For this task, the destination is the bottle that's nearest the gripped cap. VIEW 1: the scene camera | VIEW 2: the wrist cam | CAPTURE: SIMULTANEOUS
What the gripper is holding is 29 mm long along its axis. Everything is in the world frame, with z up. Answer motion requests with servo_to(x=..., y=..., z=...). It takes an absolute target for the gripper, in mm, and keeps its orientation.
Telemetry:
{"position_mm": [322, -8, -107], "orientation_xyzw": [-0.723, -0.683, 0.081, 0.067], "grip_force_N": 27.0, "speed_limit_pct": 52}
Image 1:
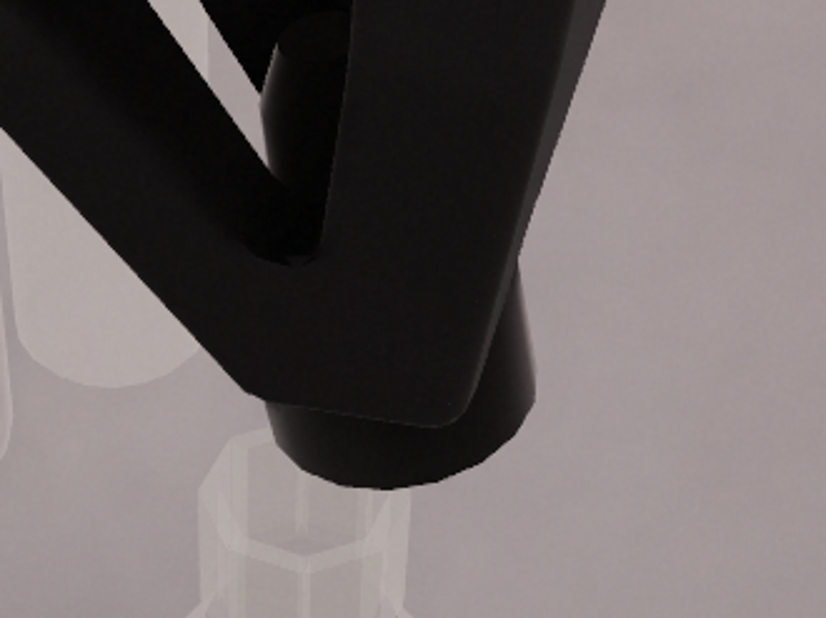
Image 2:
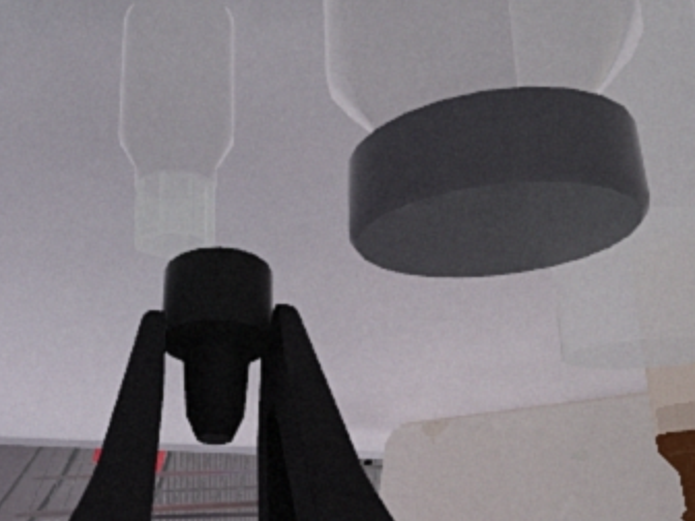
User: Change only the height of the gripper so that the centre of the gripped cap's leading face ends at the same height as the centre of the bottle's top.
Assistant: servo_to(x=322, y=-8, z=-111)
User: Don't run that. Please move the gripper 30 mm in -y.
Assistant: servo_to(x=322, y=-38, z=-107)
